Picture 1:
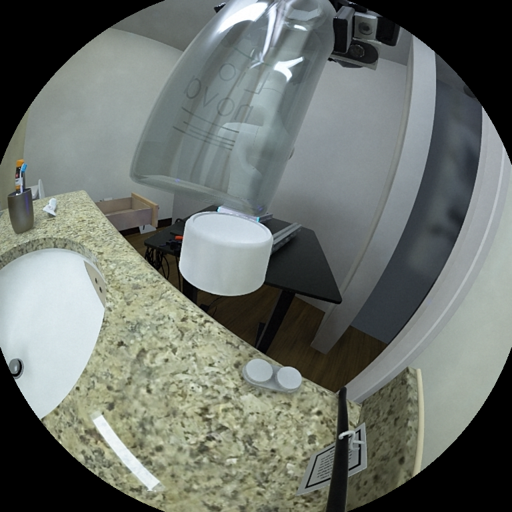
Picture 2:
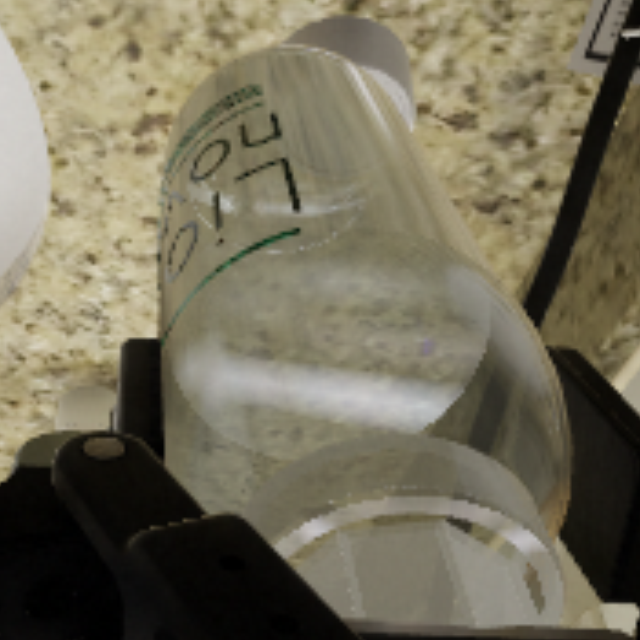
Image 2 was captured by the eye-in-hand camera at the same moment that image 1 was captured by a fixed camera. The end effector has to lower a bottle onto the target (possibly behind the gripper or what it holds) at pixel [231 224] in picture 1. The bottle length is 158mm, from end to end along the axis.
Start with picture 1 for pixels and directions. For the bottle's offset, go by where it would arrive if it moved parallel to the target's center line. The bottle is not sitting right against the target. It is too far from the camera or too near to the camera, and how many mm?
Too far from the camera, by 5 mm.

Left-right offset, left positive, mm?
15 mm

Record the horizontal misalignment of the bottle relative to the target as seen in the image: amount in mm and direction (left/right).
15 mm left

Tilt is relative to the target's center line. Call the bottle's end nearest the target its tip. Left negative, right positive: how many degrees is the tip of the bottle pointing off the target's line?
-8°

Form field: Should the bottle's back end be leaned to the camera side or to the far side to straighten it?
The back end should be leaned 11° to the camera side.

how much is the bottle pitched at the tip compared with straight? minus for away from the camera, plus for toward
+11°

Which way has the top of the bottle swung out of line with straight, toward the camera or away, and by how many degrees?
Away from the camera, 11°
